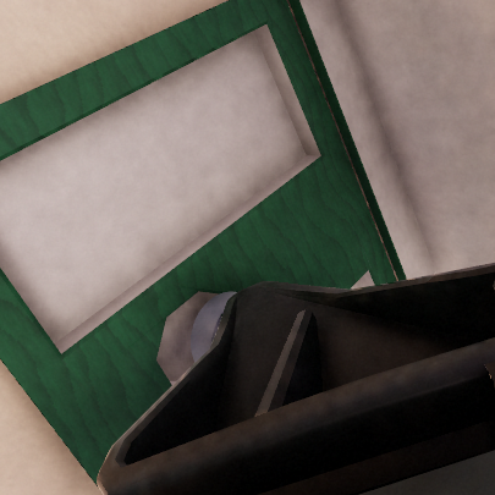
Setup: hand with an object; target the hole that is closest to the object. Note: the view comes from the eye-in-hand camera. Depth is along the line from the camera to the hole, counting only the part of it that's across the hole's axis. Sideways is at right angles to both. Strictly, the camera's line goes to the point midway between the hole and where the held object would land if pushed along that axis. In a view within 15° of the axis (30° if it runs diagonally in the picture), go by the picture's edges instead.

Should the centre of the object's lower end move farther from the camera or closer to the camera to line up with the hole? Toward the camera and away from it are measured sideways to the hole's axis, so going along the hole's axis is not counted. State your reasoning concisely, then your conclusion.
Leading end at (226, 334), hole at (206, 342)
Gap along the axis ≈ 2.2 mm
Pushed straight in, it lands at (222, 332)
Its miss has a component of 9.9 px farther from the camera
Scale that way ≈ 2.67 px/mm
Offset = 9.9 / 2.67 = 3.7 mm
Answer: closer

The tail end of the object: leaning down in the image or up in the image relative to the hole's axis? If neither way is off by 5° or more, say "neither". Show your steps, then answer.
Leading end at (226, 334)
10 mm back along its center line: (245, 340)
If it were straight, that would be at (244, 344)
The difference has a component of 4.3 px up in the image
At about 3.64 px/mm, that's 4.3 / 3.64 = 1.2 mm
Its tail end leans asin(1.2 / 10) = 7° that way, so its leading end points down in the image
Answer: up

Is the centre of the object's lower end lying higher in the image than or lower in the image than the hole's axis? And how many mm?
higher, 4.7 mm

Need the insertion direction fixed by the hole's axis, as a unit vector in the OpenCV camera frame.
[-0.60, -0.03, 0.80]

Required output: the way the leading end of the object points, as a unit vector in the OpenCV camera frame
[-0.64, 0.08, 0.77]

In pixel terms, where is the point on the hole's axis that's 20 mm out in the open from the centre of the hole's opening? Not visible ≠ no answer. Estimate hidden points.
(243, 364)

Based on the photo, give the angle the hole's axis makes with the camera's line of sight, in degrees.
35°

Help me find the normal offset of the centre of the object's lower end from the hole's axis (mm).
6.0 mm
